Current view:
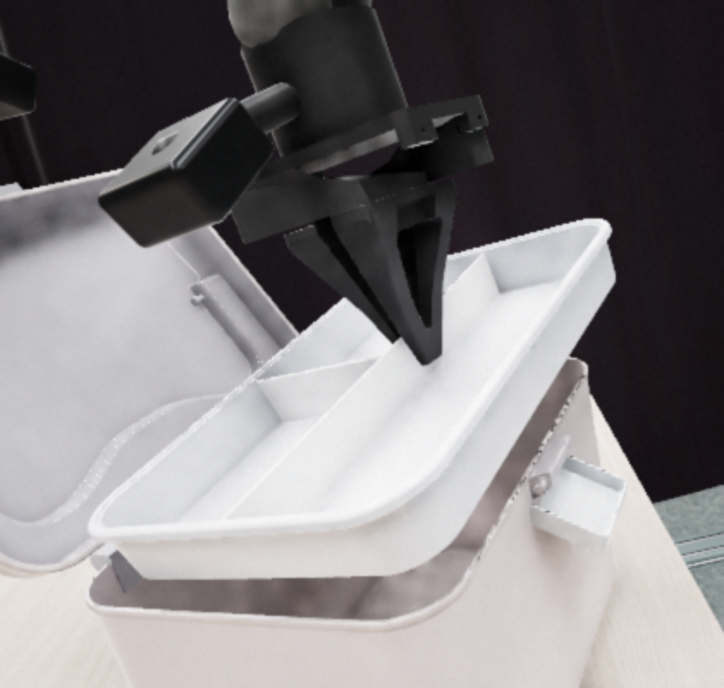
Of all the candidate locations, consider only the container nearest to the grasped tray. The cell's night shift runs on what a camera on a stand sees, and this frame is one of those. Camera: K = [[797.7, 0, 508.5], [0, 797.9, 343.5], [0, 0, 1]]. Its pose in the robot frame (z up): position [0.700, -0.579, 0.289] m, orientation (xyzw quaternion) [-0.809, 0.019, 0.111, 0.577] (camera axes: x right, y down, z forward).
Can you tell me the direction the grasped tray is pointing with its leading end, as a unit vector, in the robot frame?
[0.18, 0.08, -0.98]
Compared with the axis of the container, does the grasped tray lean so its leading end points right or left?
right
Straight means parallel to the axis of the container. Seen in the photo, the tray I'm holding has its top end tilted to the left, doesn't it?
Yes
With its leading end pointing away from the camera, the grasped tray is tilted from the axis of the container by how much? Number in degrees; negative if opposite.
1
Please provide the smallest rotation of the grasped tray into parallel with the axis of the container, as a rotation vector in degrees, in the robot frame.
[-5, 10, 0]
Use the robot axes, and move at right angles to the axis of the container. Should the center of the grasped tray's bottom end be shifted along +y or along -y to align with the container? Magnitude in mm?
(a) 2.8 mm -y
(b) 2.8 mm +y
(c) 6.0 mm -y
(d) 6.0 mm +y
d
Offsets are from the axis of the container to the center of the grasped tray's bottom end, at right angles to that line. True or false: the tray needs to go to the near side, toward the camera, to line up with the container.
False
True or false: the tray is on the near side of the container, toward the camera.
True
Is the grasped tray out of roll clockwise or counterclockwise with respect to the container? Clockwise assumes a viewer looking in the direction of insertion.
clockwise
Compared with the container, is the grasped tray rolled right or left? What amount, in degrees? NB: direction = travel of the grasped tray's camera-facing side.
6° left
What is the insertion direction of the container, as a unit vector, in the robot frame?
[0.00, 0.00, -1.00]
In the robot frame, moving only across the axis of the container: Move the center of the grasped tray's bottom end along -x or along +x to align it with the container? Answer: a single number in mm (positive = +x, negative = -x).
-21.8
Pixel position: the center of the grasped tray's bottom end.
(405,405)
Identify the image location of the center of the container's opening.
(375,457)
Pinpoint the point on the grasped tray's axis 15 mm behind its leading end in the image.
(390,376)
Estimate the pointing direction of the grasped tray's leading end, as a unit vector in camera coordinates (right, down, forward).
[0.38, 0.85, 0.36]
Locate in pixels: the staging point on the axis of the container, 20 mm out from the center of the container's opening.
(364,416)
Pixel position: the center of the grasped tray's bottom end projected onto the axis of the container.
(361,407)
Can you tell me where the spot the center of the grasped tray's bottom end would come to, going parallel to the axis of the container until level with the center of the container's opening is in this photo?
(419,456)
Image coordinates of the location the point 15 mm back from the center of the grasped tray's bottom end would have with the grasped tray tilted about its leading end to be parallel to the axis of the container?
(397,373)
